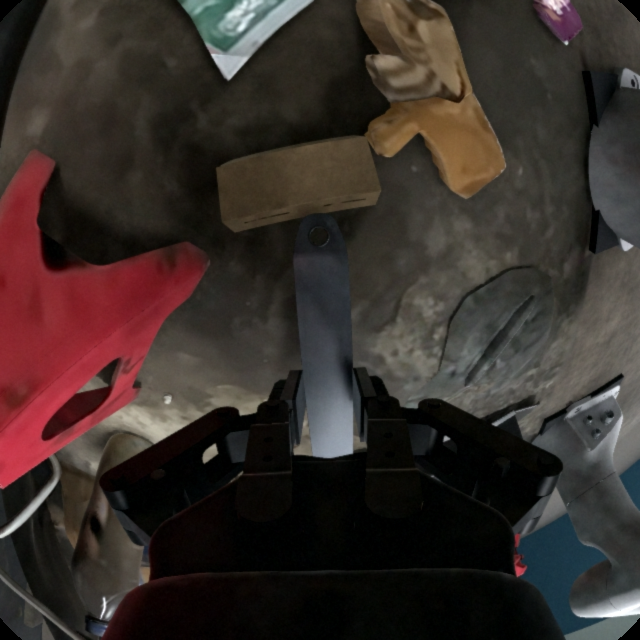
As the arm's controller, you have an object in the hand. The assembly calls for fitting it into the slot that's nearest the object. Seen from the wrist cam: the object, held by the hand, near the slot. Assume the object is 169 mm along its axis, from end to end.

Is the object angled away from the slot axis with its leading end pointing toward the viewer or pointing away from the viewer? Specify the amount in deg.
10° toward

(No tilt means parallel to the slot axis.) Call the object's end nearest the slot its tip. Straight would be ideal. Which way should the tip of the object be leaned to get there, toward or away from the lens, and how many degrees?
Away from the lens, 10°

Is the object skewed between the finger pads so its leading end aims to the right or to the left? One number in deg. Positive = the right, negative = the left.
-1

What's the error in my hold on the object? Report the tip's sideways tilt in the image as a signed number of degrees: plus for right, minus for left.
8°

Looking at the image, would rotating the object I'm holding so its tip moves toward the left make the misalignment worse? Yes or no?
No
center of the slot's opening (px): (342, 202)
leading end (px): (317, 213)
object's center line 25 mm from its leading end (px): (320, 265)
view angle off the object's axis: 81°
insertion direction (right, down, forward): [-0.18, -0.98, -0.02]
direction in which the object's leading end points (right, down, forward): [-0.07, -0.98, -0.20]
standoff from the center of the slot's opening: 0.003 m
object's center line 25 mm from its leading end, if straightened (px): (327, 264)
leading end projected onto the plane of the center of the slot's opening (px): (316, 206)
